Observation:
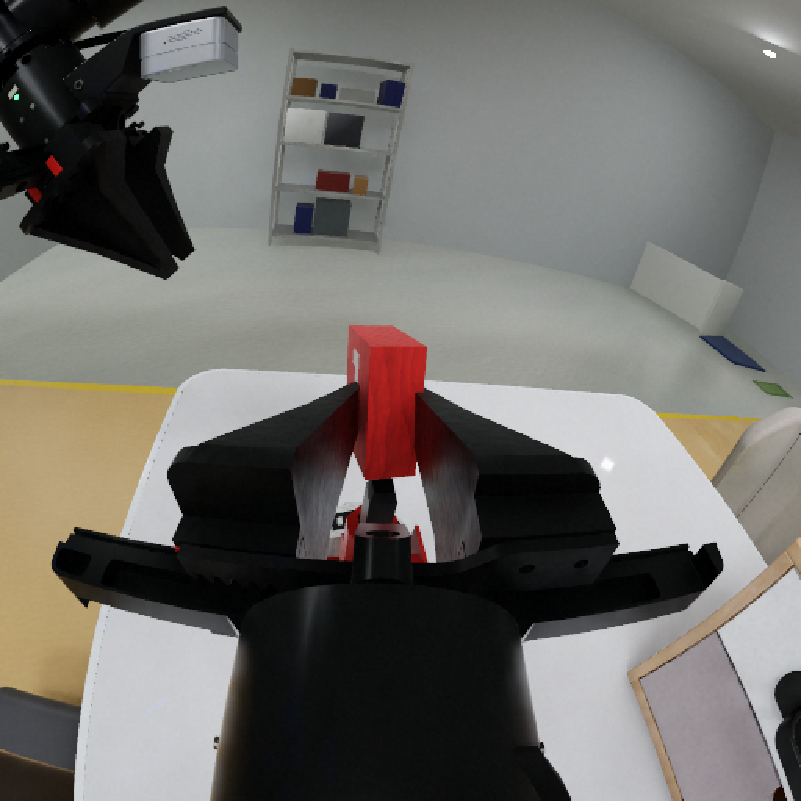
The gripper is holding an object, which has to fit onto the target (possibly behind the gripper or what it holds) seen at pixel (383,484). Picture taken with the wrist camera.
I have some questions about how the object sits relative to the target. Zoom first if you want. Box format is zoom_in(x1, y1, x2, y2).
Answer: zoom_in(250, 340, 450, 540)
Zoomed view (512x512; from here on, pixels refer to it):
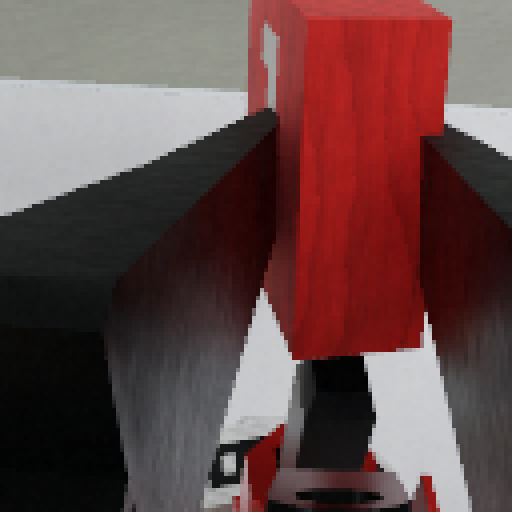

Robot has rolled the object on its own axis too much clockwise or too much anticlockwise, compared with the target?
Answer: anticlockwise

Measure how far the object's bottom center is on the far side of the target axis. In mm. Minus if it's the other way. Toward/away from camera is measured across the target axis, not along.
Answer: 5

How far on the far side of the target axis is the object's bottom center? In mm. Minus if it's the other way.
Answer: 5

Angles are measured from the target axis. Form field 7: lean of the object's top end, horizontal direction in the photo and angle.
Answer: Left, 7°

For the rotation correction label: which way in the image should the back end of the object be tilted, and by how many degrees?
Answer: Right, 7°

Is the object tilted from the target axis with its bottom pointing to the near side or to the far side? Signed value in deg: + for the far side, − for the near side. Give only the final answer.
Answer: -16

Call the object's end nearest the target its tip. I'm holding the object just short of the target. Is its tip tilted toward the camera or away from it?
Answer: Toward the camera.

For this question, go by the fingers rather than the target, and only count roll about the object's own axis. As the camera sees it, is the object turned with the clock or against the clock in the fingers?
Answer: against

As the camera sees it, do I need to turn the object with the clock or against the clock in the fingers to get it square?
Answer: with

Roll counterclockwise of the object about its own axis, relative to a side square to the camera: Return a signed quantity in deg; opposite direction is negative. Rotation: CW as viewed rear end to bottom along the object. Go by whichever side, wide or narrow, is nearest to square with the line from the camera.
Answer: 15

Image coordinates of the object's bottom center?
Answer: [324, 291]

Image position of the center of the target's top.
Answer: [340, 371]

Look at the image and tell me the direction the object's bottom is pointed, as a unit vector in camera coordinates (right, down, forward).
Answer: [-0.07, 0.94, 0.33]

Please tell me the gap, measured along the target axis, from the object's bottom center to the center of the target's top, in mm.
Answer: 12

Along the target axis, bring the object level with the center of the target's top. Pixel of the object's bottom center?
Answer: [314, 343]
